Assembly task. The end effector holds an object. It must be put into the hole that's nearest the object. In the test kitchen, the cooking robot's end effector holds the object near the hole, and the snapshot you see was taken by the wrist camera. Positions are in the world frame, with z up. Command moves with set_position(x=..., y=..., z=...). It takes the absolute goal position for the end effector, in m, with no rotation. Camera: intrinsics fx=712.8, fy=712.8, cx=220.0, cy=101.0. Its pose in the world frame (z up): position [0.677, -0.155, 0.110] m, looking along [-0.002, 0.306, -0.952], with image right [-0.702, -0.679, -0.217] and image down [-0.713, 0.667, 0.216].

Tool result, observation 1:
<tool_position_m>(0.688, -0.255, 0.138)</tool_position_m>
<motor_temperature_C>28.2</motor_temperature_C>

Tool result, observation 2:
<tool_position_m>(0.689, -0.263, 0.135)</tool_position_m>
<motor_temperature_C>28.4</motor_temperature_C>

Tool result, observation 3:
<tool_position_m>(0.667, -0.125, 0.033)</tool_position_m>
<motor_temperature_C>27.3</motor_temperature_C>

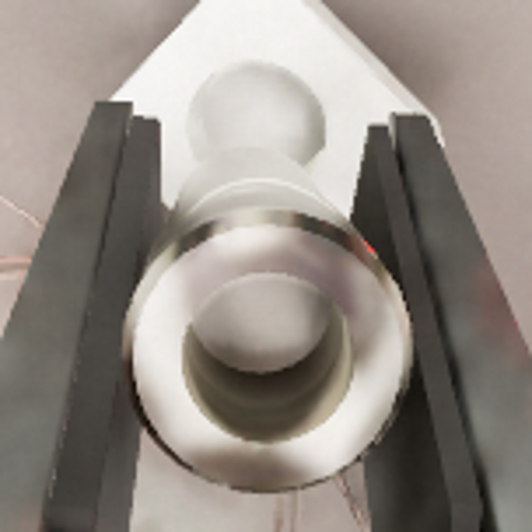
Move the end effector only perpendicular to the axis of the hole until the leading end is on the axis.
set_position(x=0.674, y=-0.127, z=0.033)

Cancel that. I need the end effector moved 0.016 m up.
set_position(x=0.667, y=-0.125, z=0.049)
